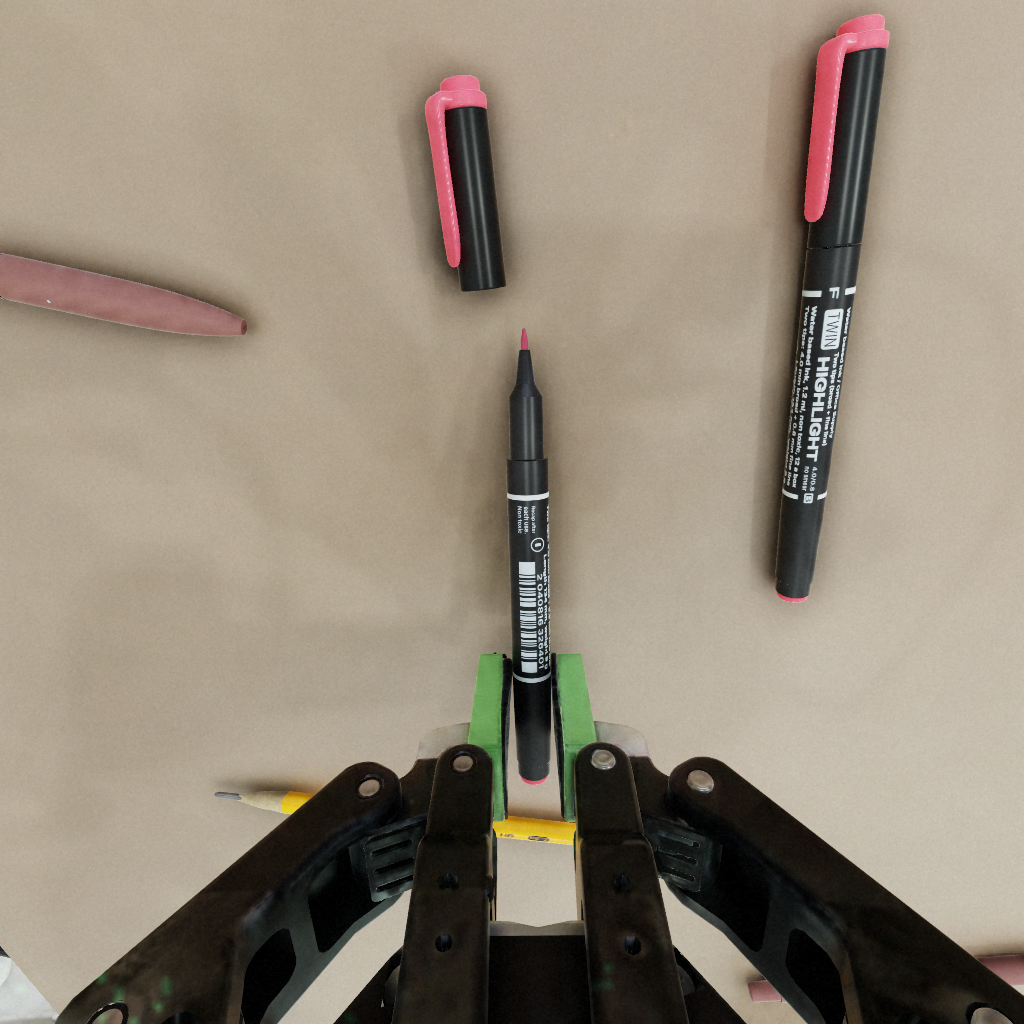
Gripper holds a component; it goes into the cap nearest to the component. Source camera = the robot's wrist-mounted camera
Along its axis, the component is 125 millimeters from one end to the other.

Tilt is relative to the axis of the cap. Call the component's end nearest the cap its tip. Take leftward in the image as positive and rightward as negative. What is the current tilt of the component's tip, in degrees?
-5°

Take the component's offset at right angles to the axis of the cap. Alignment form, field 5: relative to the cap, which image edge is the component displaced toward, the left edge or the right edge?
Right edge

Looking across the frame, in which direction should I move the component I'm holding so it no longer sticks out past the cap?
To the left.

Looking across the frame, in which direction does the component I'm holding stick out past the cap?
To the right.

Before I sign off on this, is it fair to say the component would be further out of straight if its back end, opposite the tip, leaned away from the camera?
No

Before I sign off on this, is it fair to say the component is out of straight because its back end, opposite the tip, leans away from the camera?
No

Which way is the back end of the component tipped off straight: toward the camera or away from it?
The back end is tipped toward the camera.
